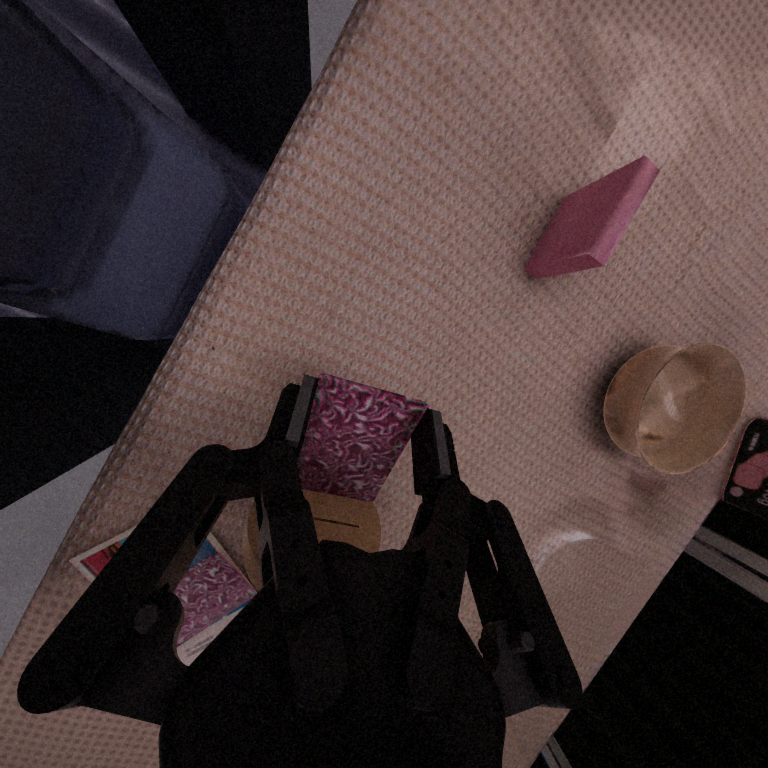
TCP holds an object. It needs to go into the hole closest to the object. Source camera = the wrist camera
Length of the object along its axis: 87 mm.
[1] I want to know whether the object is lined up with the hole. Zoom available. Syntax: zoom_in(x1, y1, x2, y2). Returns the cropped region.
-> zoom_in(220, 320, 460, 560)
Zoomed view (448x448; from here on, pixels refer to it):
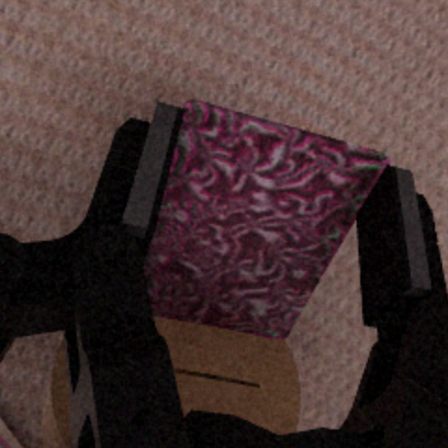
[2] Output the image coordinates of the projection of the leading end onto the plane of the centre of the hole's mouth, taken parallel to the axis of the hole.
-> (179, 381)
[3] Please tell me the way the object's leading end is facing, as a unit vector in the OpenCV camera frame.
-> [-0.36, 0.77, 0.52]
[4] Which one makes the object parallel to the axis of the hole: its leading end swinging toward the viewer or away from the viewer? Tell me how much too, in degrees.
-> 3° toward
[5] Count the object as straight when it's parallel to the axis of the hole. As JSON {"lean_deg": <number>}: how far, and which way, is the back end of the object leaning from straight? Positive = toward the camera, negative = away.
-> {"lean_deg": 3}
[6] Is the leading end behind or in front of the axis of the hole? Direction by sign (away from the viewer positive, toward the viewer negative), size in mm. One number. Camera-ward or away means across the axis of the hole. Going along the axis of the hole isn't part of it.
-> -4.5
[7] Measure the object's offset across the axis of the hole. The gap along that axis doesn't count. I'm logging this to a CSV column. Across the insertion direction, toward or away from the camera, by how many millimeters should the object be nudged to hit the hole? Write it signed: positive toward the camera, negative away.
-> -4.5
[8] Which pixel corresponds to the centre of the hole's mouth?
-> (186, 372)
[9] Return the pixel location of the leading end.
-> (204, 325)
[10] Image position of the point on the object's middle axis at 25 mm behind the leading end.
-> (225, 279)
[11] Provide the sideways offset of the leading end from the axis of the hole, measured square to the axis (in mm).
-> 4.6
